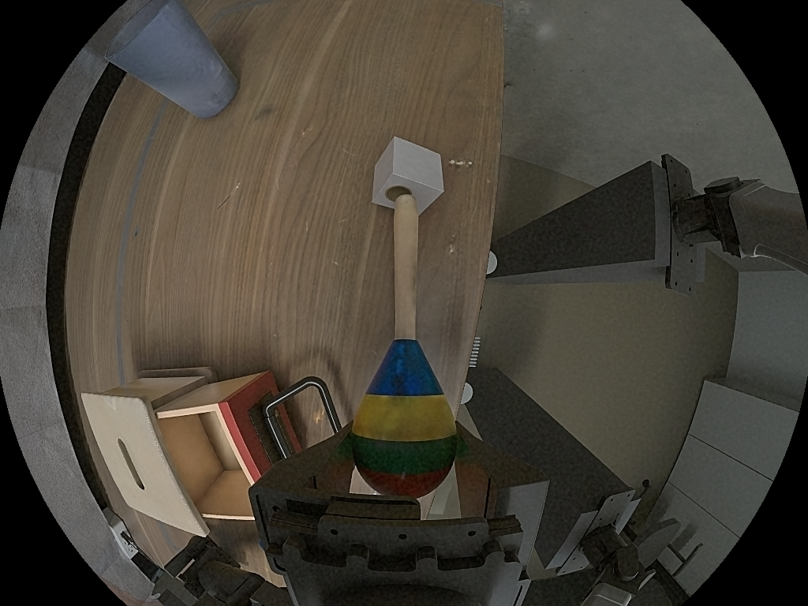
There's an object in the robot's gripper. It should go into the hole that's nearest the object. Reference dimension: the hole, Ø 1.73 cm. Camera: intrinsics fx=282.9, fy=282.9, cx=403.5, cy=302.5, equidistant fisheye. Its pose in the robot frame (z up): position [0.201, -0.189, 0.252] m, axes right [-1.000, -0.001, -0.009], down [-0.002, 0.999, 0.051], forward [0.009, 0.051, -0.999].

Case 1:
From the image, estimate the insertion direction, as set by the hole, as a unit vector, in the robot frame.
[0.00, -0.94, -0.34]
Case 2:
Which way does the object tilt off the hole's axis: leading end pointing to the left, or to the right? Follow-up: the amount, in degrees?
0°
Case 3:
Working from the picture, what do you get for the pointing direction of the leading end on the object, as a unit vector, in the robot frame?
[-0.01, -0.94, -0.33]
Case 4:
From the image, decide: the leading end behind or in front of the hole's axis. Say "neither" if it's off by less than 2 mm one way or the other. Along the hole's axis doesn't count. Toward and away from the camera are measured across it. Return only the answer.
In front
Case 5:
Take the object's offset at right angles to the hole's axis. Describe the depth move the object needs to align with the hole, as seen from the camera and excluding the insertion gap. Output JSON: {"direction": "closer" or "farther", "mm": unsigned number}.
{"direction": "farther", "mm": 4}
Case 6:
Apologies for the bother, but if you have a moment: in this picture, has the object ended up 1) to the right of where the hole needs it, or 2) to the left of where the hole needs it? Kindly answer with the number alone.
1
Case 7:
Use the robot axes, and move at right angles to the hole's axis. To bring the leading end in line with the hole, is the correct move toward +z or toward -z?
-z
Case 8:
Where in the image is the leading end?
(406, 198)
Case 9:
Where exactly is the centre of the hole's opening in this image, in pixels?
(398, 194)
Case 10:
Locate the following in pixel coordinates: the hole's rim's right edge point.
(410, 194)
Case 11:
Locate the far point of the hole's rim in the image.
(398, 201)
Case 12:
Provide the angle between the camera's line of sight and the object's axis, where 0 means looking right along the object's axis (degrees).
53°
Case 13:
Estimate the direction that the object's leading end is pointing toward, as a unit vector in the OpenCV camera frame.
[0.01, -0.96, 0.28]
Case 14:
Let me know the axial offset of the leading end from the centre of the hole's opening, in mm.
7 mm
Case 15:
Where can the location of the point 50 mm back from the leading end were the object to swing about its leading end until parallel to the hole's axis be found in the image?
(406, 261)
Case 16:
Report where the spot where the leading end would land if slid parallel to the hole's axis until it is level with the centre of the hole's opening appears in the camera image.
(406, 191)
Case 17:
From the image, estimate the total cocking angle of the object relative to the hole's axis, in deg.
1°
